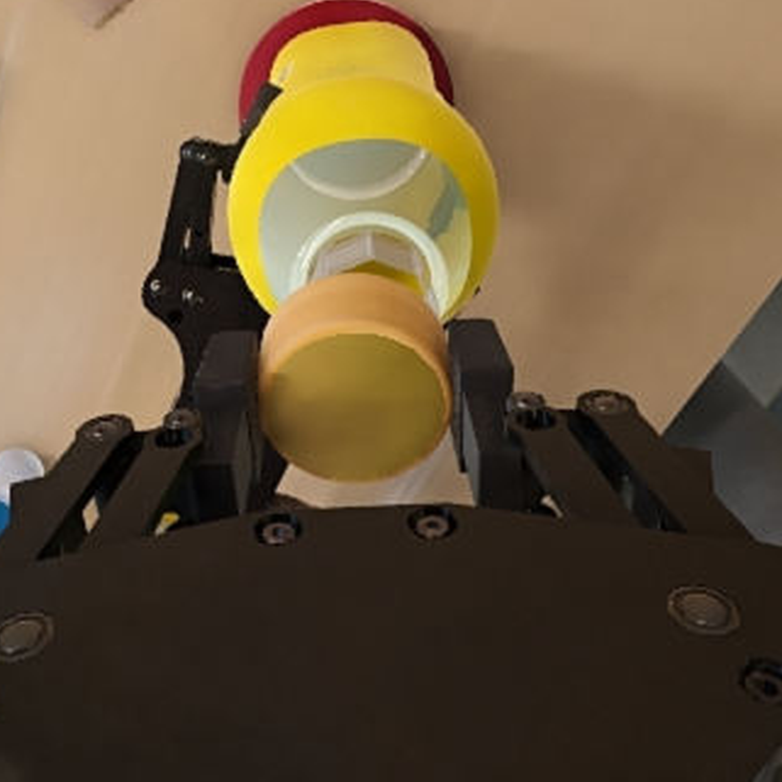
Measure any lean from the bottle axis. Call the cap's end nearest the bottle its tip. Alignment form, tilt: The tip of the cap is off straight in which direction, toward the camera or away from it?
The tip is off straight by 5° toward the camera.
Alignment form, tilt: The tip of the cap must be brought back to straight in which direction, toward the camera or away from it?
The tip must be brought back 5° away from the camera.
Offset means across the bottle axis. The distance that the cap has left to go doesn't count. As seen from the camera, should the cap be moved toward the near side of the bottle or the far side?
far
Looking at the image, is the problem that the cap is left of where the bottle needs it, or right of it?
It's left of it.
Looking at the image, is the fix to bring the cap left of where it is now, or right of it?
The fix is to bring it right.
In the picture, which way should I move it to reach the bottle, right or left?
right
